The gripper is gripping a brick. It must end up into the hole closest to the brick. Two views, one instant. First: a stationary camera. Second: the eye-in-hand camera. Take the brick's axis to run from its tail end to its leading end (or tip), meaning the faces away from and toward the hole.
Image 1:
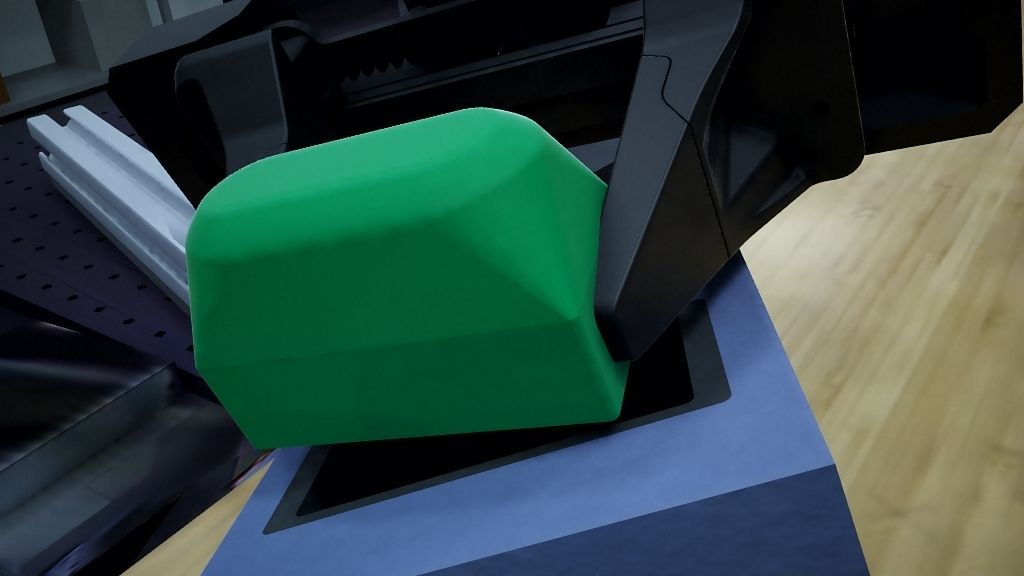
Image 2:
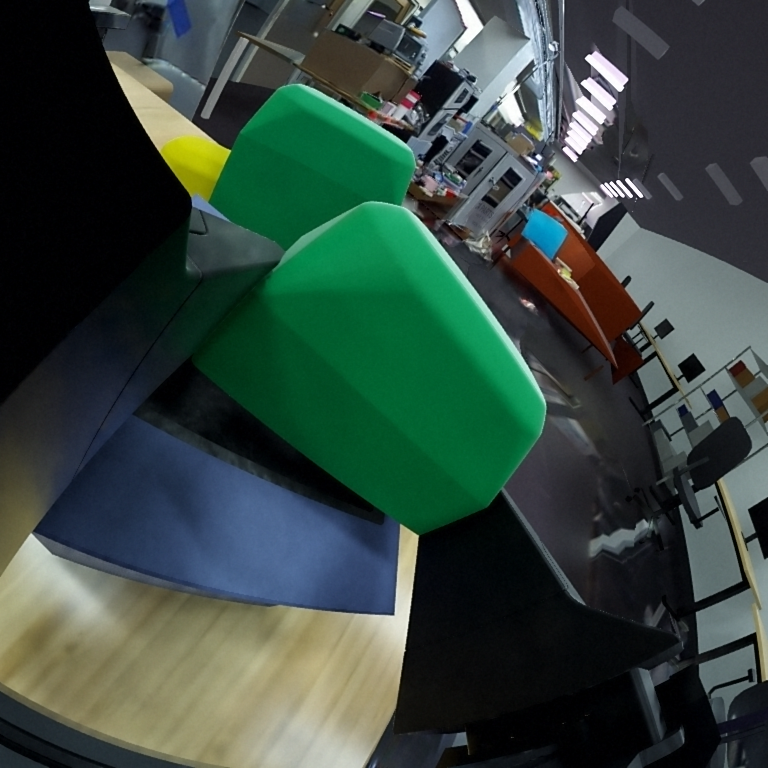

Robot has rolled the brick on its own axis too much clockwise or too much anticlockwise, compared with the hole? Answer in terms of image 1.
clockwise

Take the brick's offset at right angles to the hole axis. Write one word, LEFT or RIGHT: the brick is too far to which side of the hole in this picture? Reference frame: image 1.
LEFT

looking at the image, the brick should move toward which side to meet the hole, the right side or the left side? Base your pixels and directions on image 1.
the right side

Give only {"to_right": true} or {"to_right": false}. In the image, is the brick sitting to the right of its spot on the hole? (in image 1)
{"to_right": false}

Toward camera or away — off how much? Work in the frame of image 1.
3.3 mm away from the camera.

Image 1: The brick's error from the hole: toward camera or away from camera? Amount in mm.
Away from camera, 3.3 mm.

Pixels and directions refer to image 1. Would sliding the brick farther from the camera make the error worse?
Yes

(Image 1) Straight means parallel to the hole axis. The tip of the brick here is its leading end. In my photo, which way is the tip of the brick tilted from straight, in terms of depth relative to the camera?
Away from the camera
